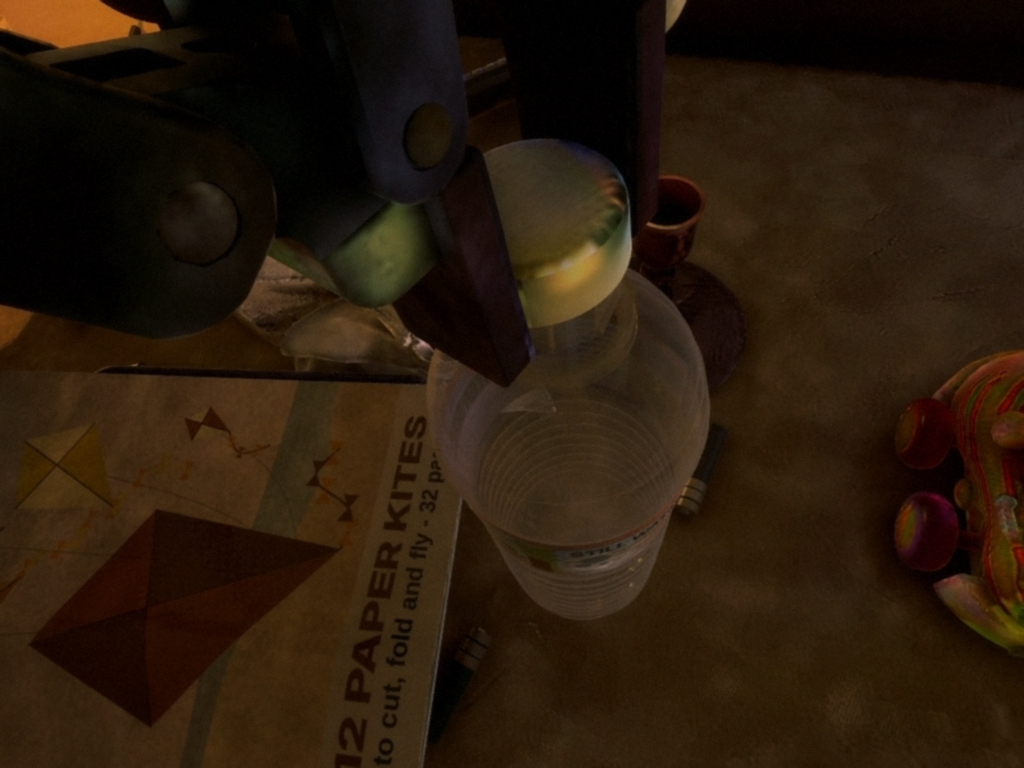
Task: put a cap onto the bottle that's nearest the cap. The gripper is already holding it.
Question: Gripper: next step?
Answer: Swing the cap's tail end 3 degrees to the right and 3 degrees toward the viewer, pivoting on its leading end. Move the cap 1.9 mm to the right and 2.5 mm away from the viewer. Then guide it straight on.
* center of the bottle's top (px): (550, 271)
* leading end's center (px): (536, 253)
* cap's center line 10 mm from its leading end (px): (525, 203)
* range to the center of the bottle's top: 10.3 cm
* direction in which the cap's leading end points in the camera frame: [0.18, 0.52, 0.83]
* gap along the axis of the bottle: 7.7 mm
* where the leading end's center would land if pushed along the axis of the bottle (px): (540, 284)
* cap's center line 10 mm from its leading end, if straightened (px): (529, 205)
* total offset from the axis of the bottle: 3.1 mm
